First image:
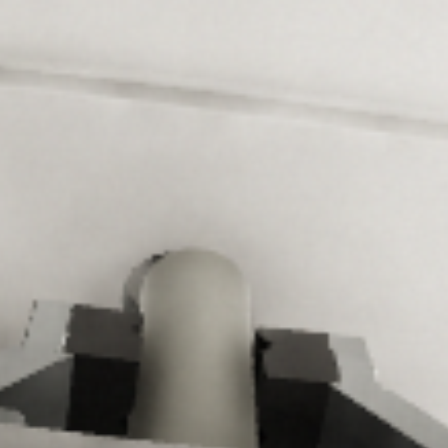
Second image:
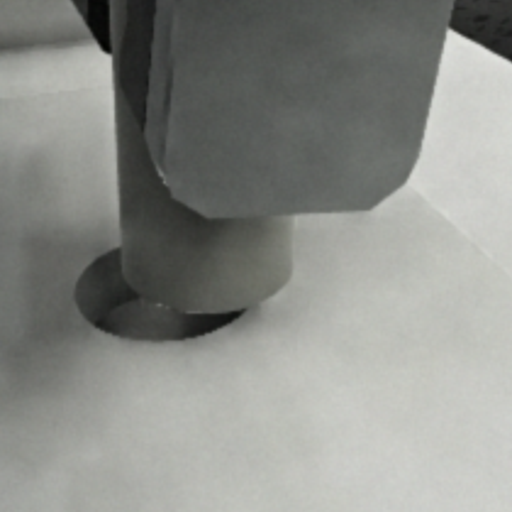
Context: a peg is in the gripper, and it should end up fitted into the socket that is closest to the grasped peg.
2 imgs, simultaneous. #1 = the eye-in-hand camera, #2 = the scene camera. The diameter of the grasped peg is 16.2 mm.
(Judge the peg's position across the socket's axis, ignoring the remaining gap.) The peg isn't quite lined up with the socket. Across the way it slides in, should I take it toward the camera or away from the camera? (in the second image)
away

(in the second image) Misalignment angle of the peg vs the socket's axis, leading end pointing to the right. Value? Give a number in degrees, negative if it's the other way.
-1.2

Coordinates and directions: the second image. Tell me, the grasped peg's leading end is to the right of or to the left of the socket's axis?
Right
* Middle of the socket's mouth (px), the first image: (177,301)
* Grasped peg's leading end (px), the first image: (195,293)
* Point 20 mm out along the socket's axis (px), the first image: (172,378)
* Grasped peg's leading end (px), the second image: (208,264)
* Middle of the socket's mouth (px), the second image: (166,283)
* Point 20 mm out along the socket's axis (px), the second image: (157,89)
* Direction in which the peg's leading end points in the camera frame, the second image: [-0.02, 0.93, 0.38]
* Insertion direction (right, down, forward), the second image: [0.00, 0.93, 0.37]
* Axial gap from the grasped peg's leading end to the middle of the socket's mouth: 2.7 mm
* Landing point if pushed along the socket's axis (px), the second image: (209,289)
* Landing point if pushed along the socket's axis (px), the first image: (195,283)

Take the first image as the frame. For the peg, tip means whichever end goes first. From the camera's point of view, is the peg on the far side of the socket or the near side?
The near side
